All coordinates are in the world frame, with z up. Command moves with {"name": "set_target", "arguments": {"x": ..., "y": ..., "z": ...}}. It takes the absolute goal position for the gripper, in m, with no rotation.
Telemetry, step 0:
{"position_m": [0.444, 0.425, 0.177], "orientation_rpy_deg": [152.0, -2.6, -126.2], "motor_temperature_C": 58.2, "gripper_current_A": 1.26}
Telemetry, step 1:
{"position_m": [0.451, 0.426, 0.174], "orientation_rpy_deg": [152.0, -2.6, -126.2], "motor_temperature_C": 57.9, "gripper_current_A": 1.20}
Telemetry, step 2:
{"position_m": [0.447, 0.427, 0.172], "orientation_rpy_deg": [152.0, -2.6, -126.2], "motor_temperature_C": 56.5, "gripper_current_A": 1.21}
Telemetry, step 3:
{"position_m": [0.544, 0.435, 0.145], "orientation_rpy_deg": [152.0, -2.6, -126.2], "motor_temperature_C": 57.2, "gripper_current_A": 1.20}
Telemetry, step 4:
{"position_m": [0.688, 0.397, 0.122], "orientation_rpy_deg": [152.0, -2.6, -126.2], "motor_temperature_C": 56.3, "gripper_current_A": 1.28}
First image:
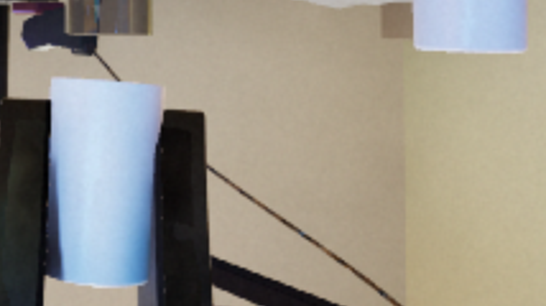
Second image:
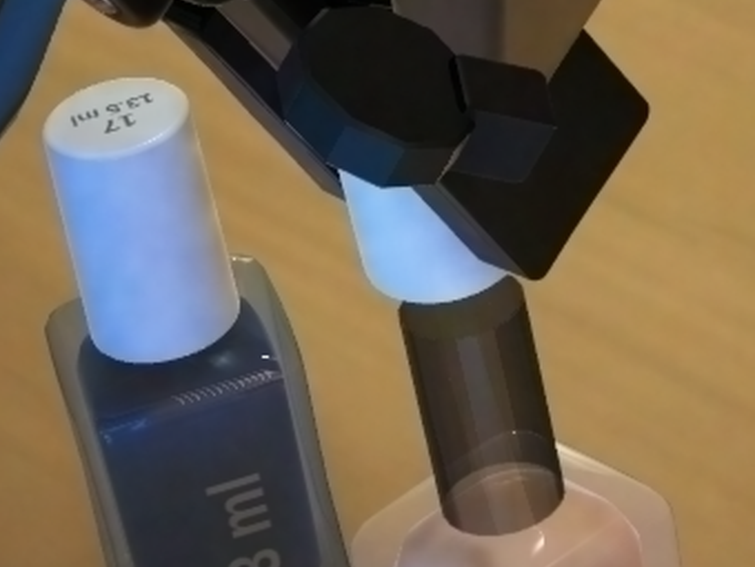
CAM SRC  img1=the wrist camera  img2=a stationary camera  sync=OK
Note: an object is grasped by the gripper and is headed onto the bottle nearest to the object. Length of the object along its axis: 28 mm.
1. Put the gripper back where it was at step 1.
{"name": "set_target", "arguments": {"x": 0.451, "y": 0.426, "z": 0.174}}
